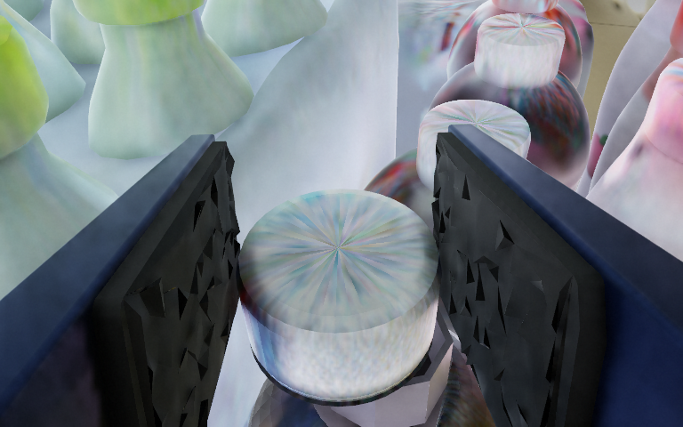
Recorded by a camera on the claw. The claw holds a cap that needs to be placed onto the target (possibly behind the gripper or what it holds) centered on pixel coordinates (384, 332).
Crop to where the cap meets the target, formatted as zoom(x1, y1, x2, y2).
zoom(130, 47, 510, 427)
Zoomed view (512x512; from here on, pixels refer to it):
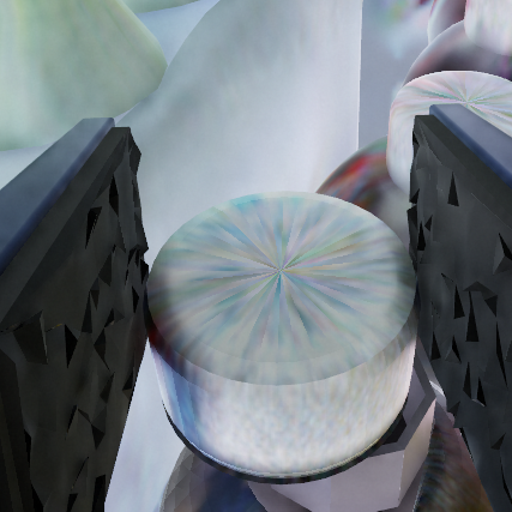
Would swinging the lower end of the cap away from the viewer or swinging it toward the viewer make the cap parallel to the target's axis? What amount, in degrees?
Toward, 1°
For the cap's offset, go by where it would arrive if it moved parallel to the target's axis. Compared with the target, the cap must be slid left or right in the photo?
Right
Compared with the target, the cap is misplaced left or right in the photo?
Left
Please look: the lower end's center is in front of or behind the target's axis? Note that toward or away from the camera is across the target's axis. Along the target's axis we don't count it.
In front
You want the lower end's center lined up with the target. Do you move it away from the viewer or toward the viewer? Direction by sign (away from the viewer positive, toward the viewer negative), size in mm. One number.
6.6
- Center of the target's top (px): (342, 384)
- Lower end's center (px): (284, 370)
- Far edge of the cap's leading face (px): (286, 281)
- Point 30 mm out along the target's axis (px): (345, 228)
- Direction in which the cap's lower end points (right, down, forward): [0.03, 0.75, 0.67]
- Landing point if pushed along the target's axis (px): (288, 423)
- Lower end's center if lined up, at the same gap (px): (343, 331)
